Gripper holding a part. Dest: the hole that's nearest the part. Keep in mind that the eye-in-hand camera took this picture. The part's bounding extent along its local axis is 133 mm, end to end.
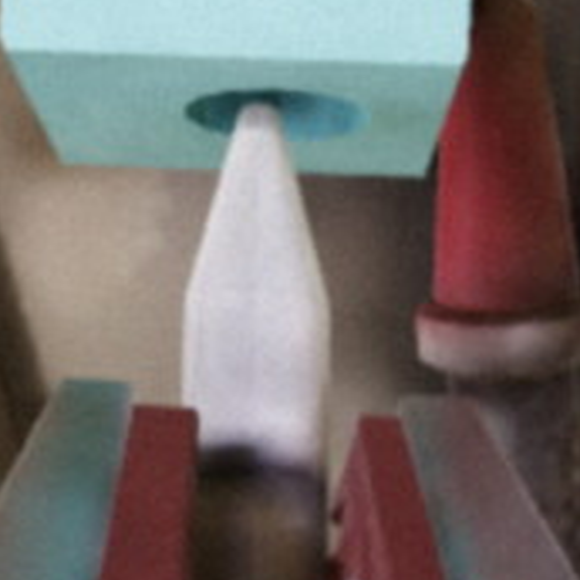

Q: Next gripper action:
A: Swing the part's rear end 5° away from the viewer, pivoting on its leading end. Shift the part 1 mm to the right and 3 mm away from the viewer. Then push it straight in.
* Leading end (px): (260, 106)
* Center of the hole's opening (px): (277, 116)
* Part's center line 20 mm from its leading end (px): (253, 495)
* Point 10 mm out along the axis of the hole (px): (269, 304)
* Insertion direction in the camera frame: [0.04, -1.00, 0.04]
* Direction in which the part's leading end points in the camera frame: [0.02, -0.99, 0.13]

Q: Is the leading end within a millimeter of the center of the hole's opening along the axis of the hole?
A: Yes
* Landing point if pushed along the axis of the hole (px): (260, 98)
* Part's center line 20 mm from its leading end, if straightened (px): (245, 498)
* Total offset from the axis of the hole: 3 mm
